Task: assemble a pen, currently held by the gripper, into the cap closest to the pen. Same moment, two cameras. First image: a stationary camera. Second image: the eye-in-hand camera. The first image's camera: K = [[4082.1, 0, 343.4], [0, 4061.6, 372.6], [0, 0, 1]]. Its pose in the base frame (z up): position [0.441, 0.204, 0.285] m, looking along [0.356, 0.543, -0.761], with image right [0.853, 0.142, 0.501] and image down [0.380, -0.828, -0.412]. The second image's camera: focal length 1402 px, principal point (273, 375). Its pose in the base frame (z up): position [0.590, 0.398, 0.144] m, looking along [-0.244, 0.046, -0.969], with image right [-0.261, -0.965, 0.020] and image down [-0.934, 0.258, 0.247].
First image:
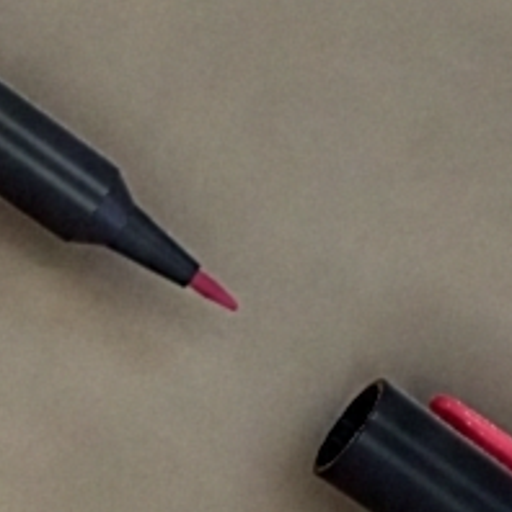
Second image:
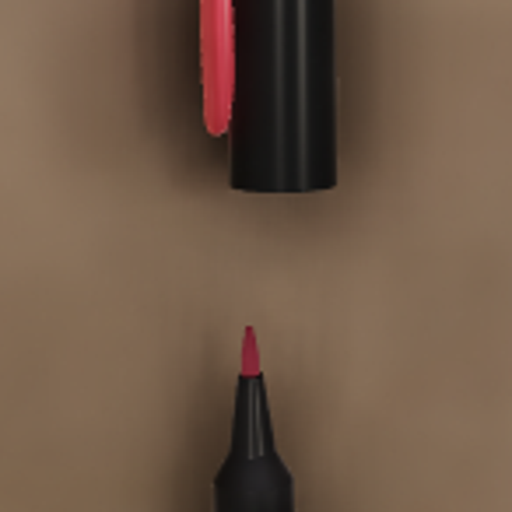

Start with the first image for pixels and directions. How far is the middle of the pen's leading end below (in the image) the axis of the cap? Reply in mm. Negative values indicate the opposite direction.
-3
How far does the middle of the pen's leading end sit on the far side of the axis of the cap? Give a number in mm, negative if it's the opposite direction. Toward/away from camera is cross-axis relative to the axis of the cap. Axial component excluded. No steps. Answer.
2
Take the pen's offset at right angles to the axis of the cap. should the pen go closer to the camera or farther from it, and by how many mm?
closer to the camera, 2 mm
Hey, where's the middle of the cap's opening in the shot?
(348, 425)
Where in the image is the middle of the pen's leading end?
(238, 309)
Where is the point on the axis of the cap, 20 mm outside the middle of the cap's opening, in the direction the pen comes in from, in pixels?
(169, 297)
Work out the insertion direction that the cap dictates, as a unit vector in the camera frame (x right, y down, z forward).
[0.79, 0.57, 0.21]
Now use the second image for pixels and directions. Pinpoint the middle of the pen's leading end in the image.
(249, 325)
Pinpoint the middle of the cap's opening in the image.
(283, 186)
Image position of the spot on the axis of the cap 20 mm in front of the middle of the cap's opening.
(285, 383)
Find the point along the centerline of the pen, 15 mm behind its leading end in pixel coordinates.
(253, 467)
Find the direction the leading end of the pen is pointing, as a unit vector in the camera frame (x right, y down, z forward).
[-0.02, -0.97, -0.24]
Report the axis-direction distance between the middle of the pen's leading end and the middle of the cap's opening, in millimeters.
14 mm
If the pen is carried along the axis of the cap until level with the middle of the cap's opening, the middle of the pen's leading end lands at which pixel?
(246, 187)
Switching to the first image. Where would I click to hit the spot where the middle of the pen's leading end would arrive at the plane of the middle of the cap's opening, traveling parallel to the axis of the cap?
(361, 398)
